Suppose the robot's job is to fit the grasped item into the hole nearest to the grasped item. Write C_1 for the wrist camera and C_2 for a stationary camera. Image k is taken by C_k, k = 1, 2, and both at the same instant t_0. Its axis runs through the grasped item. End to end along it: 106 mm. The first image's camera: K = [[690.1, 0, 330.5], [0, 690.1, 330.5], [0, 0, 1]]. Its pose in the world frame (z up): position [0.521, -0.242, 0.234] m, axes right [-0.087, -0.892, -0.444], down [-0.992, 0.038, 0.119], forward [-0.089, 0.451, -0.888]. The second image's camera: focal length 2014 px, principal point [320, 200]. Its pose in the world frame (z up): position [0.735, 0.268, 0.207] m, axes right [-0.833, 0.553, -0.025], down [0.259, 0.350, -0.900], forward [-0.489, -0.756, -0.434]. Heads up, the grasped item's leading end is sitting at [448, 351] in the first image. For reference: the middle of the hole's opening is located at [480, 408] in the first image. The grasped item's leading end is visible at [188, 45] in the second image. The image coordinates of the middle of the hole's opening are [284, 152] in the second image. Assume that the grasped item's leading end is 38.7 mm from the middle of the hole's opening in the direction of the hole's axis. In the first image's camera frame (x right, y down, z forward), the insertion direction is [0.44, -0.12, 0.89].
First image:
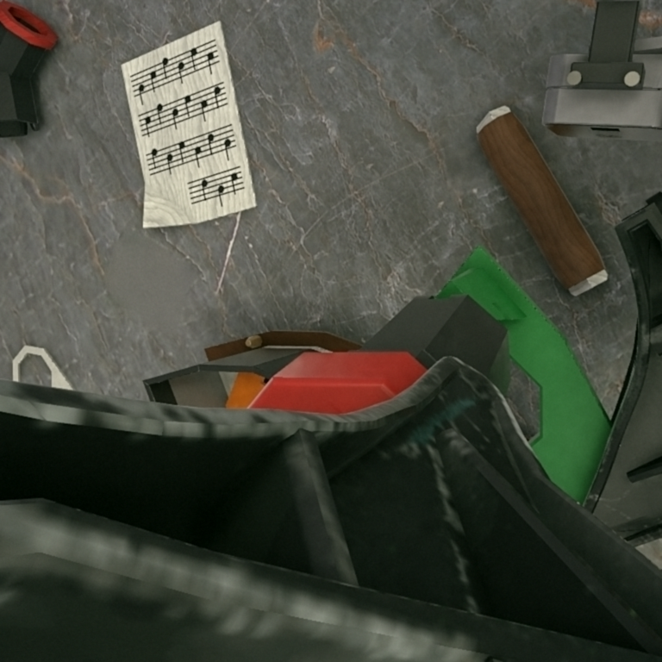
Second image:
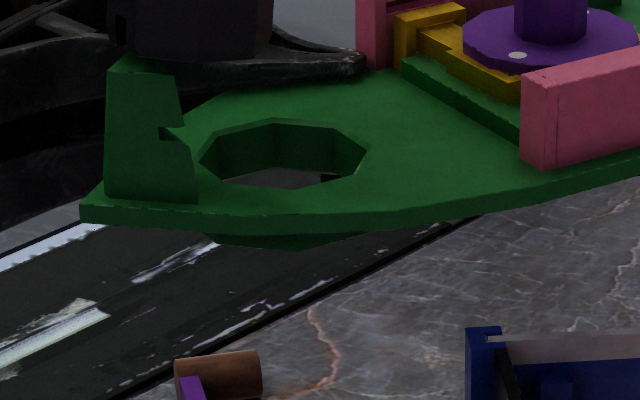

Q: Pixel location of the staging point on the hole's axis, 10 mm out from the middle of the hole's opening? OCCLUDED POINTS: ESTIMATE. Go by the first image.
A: [473, 414]

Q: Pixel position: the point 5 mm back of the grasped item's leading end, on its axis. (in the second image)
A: [189, 27]

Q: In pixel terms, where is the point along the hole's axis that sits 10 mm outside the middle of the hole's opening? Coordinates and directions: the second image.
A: [282, 120]

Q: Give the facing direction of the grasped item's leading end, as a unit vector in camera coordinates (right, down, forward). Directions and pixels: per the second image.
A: [-0.07, 0.95, 0.29]

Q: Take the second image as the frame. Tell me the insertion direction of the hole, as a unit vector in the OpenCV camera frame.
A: [0.02, 0.90, 0.43]

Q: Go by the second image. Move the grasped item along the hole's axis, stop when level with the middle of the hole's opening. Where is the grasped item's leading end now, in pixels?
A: [196, 176]

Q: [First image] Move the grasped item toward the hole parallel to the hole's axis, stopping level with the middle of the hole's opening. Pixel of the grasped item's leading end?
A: [478, 337]

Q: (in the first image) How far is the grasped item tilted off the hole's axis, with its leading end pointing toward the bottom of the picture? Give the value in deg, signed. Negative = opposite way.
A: -9

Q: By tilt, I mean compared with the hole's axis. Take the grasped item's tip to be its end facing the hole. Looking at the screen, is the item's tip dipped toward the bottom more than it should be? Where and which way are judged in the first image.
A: No

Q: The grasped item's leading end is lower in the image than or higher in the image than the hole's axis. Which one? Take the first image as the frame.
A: higher

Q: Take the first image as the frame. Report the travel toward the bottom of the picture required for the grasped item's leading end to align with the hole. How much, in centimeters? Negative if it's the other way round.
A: 2.81

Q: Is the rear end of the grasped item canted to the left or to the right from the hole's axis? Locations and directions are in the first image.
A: right

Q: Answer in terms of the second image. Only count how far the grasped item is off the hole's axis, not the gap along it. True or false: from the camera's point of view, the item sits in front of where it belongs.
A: True

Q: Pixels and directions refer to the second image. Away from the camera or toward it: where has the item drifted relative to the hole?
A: Toward it

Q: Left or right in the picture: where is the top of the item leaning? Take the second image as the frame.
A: Right

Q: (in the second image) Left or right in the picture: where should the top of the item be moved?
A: Left
